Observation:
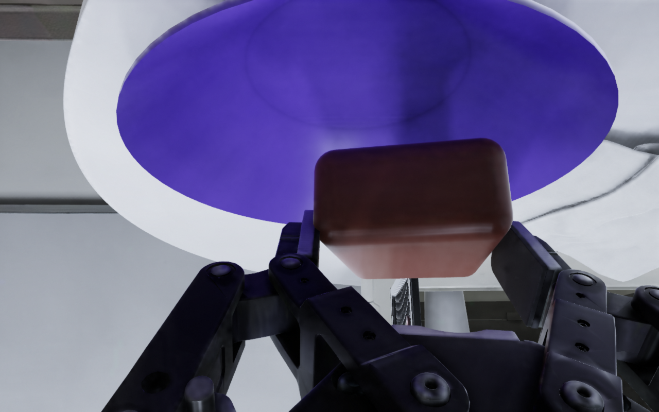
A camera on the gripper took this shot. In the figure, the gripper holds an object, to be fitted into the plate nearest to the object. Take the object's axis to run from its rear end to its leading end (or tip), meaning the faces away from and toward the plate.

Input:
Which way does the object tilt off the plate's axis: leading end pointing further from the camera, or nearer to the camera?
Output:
Nearer
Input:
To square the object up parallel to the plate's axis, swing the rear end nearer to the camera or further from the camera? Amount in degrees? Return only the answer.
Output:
2° nearer
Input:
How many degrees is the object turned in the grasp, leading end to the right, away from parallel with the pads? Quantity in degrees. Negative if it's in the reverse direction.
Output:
-2
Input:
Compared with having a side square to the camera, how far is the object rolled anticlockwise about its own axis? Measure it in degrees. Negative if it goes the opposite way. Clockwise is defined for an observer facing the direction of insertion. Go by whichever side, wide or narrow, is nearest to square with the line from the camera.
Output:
1
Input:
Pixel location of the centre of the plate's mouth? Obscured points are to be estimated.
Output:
(357, 162)
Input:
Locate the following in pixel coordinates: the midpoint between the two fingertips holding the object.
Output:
(402, 231)
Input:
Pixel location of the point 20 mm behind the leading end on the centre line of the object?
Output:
(410, 229)
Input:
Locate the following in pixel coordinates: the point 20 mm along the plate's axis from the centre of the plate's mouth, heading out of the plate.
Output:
(358, 203)
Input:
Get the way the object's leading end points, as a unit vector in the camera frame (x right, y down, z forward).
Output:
[0.00, -0.95, 0.30]
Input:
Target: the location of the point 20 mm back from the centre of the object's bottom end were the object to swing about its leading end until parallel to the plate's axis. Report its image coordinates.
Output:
(411, 229)
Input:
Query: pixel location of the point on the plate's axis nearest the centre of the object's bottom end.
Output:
(358, 187)
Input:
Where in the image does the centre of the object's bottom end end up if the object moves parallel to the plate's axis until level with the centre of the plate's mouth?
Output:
(406, 160)
